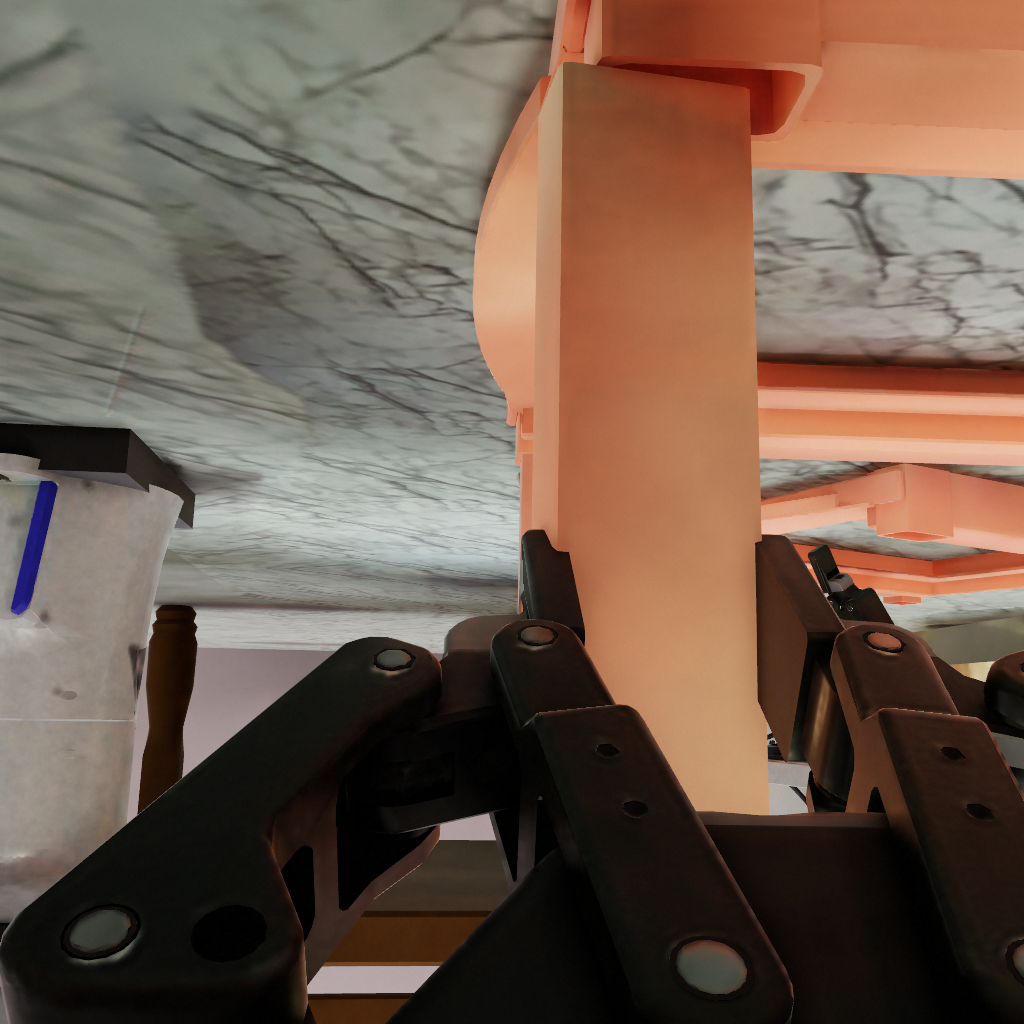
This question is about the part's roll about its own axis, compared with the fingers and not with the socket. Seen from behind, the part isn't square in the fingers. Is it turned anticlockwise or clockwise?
clockwise

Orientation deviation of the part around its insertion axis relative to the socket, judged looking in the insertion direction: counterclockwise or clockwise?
clockwise

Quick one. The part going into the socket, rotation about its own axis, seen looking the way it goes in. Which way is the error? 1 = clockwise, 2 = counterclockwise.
1

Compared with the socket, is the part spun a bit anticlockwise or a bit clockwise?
clockwise

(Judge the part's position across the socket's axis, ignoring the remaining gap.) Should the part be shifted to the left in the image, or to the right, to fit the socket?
It should be shifted to the right.
